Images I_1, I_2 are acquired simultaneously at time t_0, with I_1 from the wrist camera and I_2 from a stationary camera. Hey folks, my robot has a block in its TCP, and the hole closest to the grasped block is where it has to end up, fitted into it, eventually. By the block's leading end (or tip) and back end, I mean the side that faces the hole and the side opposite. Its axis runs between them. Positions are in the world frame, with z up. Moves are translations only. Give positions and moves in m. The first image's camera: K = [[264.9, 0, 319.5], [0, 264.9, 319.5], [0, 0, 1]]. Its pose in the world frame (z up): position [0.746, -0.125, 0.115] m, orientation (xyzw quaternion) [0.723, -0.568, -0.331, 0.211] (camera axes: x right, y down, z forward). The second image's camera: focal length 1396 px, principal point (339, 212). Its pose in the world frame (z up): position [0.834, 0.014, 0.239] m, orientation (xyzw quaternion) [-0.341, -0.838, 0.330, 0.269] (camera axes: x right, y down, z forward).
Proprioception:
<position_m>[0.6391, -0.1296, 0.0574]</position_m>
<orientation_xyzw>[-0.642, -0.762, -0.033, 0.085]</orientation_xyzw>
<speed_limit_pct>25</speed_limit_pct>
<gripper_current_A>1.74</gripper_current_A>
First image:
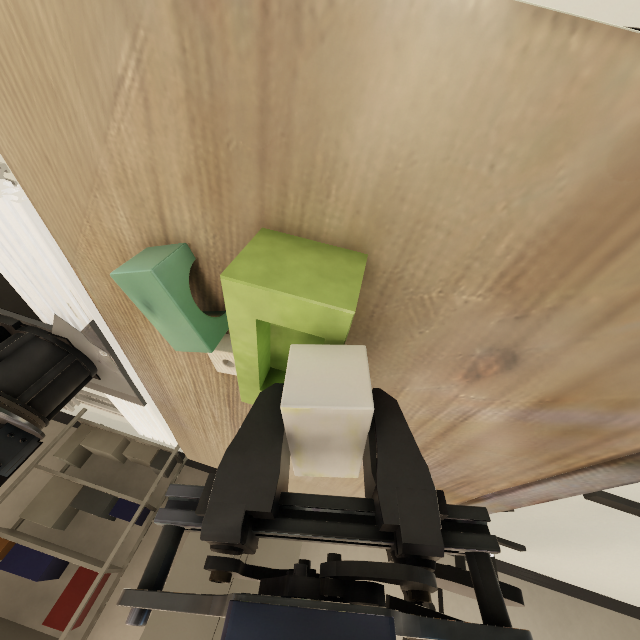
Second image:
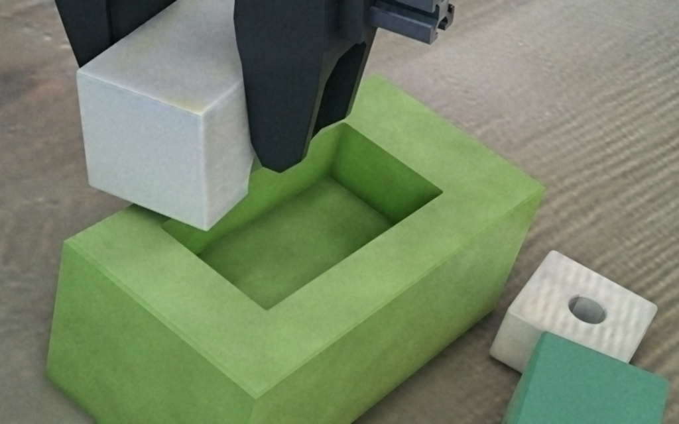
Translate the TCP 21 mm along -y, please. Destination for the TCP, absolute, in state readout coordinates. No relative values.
[0.6391, -0.1506, 0.0574]

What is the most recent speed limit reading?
25%

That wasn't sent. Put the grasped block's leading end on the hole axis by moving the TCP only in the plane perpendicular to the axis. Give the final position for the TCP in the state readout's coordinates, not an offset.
[0.6354, -0.1073, 0.0574]
